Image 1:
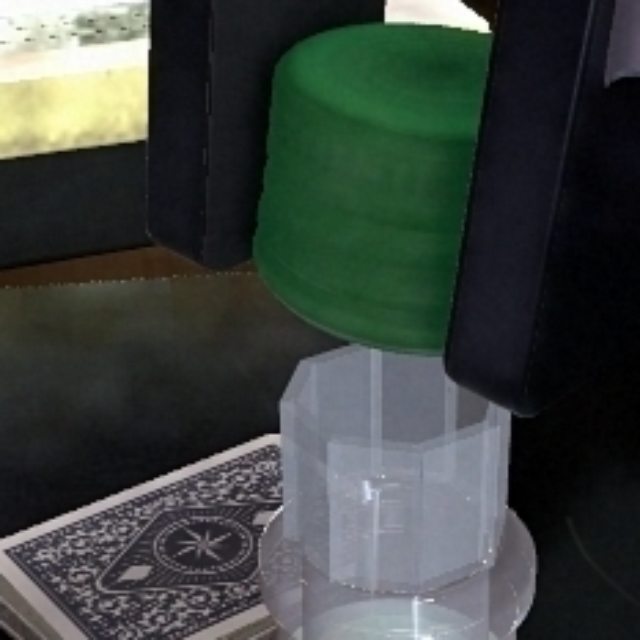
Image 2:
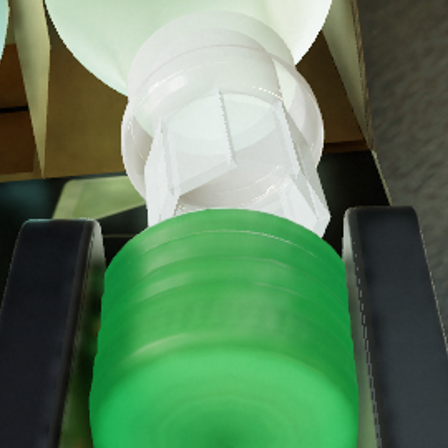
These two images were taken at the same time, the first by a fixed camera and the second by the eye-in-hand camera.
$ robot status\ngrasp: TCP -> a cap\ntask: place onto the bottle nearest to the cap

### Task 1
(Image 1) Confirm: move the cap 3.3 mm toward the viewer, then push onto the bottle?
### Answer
Not yet. That move goes the wrong way. Swing the cap's back end 7° to the left and 2° away from the viewer, pivoting on its leading end. Move the cap 3.3 mm away from the viewer. Then slide it straight on.
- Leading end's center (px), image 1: (408, 284)
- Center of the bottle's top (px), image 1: (397, 392)
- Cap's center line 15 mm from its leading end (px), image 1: (434, 110)
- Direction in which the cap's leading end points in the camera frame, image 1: [-0.06, 0.84, 0.53]
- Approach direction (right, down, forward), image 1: [0.05, 0.87, 0.49]
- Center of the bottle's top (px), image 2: (240, 230)
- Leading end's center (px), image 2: (227, 291)
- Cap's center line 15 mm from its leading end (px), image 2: (226, 411)
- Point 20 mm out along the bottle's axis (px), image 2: (264, 362)
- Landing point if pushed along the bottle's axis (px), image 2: (215, 218)
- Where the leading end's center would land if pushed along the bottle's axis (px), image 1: (407, 411)

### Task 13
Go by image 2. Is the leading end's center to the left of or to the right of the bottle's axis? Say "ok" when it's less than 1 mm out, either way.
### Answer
Left

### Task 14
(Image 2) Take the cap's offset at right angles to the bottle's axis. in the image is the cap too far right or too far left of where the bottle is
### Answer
too far left
